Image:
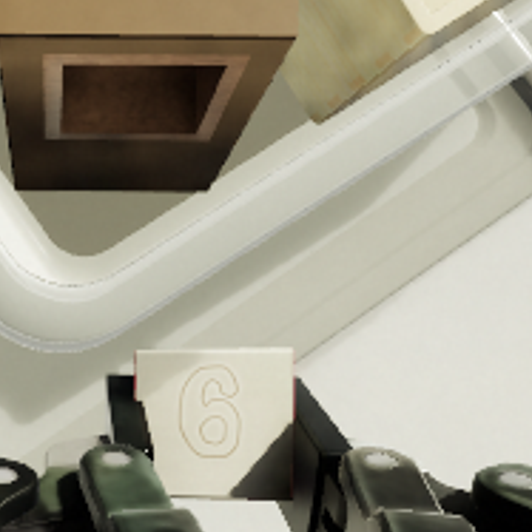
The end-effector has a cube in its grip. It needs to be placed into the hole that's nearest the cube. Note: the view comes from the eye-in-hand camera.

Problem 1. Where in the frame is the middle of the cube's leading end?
(209, 357)

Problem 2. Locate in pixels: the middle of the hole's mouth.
(135, 102)

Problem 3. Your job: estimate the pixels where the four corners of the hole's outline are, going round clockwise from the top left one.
(62, 64), (227, 65), (196, 134), (60, 133)

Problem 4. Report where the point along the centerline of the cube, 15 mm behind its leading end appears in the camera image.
(209, 427)

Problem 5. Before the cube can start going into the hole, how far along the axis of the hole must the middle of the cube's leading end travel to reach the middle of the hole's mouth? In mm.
59.0 mm

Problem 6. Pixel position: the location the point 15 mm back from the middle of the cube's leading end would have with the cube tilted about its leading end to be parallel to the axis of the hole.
(210, 427)

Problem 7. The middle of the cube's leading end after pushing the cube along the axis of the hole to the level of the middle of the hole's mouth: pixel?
(208, 95)

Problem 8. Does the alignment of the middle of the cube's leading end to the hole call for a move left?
Yes

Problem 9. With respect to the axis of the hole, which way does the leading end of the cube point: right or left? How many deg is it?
0 degrees

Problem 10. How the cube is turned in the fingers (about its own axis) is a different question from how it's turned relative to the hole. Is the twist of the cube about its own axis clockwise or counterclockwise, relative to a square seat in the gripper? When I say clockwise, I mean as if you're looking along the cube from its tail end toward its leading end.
Counterclockwise

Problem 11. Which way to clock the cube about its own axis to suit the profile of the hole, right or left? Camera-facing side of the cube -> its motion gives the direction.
Right

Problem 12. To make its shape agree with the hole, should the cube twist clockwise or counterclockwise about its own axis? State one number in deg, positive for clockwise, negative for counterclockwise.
9
